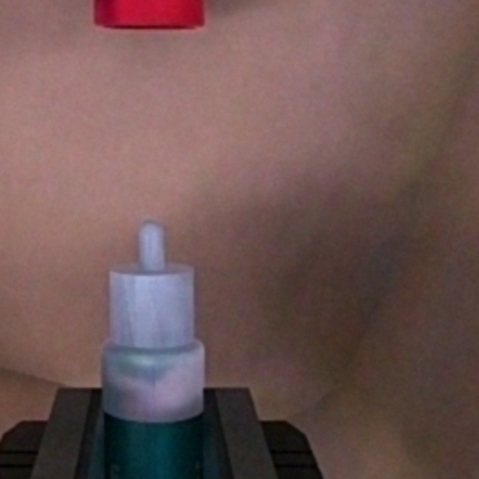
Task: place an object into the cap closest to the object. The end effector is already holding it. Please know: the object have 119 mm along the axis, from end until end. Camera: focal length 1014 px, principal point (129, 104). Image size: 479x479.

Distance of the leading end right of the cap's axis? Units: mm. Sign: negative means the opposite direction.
0.1

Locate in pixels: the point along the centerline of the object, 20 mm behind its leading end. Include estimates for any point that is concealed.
(152, 355)

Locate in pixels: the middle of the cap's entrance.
(149, 26)

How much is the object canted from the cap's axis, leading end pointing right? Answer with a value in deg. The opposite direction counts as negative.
0

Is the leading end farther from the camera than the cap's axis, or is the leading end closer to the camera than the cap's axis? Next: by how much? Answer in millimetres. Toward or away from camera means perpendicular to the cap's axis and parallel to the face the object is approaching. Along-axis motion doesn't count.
Unclear from this view: probably between 14.0 mm closer and 9.0 mm farther. I'd look again from closer, or from another side.

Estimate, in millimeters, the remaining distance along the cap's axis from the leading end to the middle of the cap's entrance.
28.2 mm

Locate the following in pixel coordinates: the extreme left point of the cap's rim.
(101, 27)

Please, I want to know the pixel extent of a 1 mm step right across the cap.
6.9

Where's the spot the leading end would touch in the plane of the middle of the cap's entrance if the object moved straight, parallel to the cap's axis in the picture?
(150, 27)

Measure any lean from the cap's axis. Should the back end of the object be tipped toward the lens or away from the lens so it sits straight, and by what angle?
Away from the lens, 2°

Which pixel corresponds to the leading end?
(150, 219)
